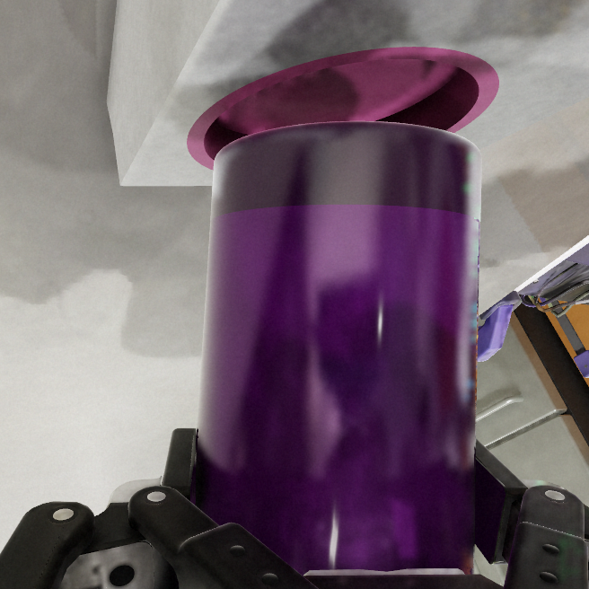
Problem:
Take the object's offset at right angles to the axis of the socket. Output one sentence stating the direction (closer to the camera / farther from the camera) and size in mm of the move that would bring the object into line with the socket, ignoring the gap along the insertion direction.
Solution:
Move it 4 mm farther from the camera.

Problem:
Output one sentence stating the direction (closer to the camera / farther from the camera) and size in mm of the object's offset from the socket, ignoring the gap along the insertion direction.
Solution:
The object is 4 mm closer to the camera.

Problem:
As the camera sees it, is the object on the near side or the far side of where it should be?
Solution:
the near side

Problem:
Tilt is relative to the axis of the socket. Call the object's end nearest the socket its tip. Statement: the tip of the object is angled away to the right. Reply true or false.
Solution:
true

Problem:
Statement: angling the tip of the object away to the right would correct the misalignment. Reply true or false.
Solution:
false

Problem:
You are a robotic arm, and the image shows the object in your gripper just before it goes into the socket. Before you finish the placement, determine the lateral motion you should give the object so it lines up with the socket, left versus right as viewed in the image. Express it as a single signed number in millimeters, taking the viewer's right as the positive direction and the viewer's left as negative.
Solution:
-1 mm

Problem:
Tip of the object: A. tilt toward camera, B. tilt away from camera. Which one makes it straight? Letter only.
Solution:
B
